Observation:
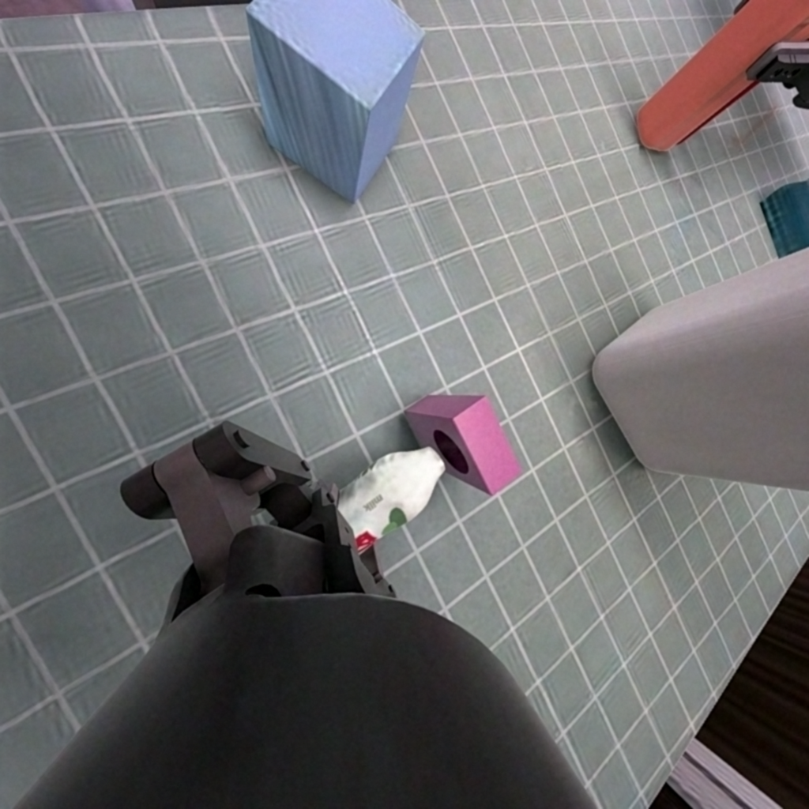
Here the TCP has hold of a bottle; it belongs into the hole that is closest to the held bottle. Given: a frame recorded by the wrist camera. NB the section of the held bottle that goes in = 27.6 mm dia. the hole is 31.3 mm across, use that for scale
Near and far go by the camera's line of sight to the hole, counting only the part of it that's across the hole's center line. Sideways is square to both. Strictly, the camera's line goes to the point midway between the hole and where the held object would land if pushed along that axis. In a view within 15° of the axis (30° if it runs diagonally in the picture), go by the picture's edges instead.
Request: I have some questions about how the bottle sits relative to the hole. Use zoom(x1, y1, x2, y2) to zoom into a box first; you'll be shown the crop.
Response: zoom(320, 390, 490, 560)
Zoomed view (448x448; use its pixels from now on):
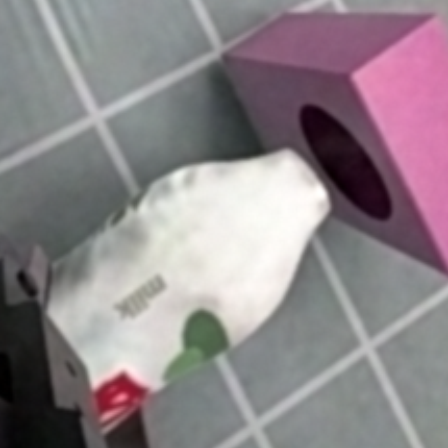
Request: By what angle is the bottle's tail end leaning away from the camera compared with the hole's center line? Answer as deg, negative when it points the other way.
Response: 4
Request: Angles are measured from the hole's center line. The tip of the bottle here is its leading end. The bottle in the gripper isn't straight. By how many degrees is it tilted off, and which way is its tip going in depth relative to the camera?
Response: 4°, tip toward the camera
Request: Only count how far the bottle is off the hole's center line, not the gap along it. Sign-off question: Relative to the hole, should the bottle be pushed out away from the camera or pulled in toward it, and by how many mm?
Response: In toward the camera, 8 mm
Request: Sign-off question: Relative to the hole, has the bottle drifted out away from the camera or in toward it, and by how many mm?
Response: Out away from the camera, 8 mm
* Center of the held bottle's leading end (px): x=309, y=177
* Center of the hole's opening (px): x=343, y=162
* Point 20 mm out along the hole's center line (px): x=273, y=214
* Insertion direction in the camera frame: [0.80, -0.52, 0.30]
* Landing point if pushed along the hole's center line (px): x=329, y=162
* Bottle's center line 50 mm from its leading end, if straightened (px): x=128, y=311
